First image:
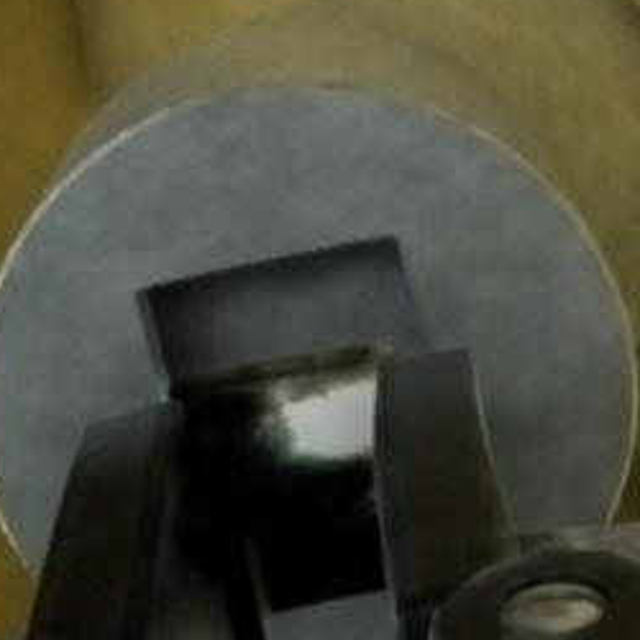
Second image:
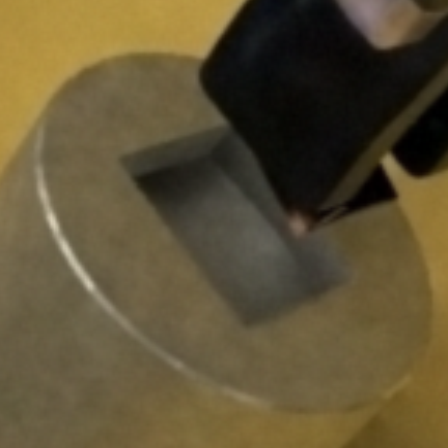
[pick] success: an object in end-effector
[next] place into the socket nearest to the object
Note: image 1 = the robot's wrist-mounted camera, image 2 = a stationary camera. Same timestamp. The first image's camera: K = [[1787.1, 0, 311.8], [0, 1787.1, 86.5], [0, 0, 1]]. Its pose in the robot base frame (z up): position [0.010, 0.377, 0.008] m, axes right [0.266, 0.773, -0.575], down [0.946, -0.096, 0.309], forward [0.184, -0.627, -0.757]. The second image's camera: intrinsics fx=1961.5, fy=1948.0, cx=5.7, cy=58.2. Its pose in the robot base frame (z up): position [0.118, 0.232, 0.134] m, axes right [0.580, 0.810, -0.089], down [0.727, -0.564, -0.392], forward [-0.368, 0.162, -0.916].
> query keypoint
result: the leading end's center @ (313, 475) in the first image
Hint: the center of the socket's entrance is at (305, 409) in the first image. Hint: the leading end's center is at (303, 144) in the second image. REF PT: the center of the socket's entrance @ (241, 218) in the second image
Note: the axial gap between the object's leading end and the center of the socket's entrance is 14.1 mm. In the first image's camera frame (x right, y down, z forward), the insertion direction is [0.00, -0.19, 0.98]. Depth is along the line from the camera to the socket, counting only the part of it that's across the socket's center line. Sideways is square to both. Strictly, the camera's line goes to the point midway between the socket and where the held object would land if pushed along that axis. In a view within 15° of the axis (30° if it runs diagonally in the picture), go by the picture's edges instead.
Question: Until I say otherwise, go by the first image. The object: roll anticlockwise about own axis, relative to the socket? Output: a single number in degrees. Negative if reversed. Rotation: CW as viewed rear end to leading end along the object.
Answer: -2
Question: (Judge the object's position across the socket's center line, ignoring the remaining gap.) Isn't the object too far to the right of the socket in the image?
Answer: Yes
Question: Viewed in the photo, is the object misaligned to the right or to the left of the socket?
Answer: Right
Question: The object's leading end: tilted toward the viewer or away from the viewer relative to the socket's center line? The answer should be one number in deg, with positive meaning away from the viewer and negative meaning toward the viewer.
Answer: -11
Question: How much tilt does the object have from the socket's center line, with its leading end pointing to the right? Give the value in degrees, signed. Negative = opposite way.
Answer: -1
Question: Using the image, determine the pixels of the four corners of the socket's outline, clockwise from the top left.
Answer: (132, 288), (407, 229), (472, 527), (206, 582)
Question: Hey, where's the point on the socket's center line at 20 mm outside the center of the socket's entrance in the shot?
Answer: (305, 513)
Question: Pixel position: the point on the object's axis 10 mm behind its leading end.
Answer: (316, 559)
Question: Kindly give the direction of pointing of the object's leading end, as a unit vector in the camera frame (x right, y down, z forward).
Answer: [-0.02, -0.37, 0.93]
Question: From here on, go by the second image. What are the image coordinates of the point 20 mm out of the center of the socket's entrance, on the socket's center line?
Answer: (327, 114)
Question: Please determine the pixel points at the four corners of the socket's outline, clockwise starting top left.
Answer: (115, 157), (238, 119), (364, 278), (243, 328)
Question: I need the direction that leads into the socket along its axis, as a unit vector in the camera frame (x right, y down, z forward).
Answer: [-0.41, 0.65, 0.64]
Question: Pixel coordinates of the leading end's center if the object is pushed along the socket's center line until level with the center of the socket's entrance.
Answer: (244, 216)
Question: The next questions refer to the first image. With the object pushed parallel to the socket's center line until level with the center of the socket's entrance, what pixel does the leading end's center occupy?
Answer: (312, 406)
